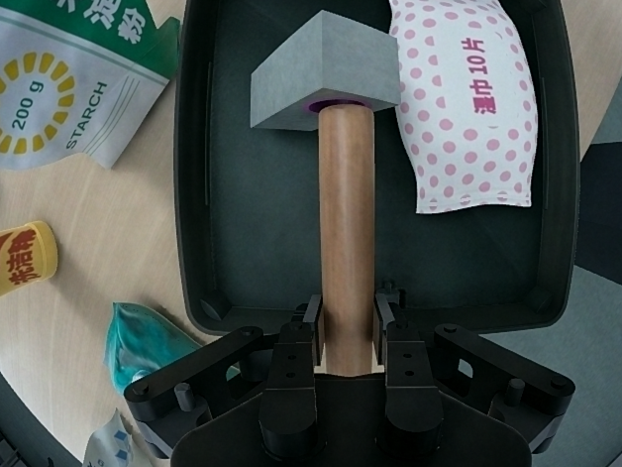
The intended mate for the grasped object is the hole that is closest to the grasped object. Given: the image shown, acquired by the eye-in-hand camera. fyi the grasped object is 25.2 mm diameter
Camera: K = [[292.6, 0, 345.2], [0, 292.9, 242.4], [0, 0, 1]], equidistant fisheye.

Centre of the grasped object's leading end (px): (346, 110)
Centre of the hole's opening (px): (337, 107)
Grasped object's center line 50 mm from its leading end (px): (347, 217)
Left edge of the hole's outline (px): (308, 108)
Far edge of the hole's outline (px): (337, 114)
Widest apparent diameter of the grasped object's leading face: 54 px
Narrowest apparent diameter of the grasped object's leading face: 14 px
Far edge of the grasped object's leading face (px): (345, 117)
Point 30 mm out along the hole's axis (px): (338, 169)
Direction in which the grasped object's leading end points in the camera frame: [-0.01, -0.98, -0.18]
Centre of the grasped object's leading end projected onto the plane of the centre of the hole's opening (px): (346, 105)
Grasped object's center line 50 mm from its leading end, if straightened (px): (348, 217)
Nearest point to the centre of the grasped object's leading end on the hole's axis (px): (337, 112)
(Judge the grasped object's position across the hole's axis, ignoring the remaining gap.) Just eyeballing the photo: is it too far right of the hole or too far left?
It's too far right.
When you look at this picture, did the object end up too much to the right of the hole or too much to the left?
right
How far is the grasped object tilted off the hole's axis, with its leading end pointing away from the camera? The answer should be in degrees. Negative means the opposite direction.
1.1
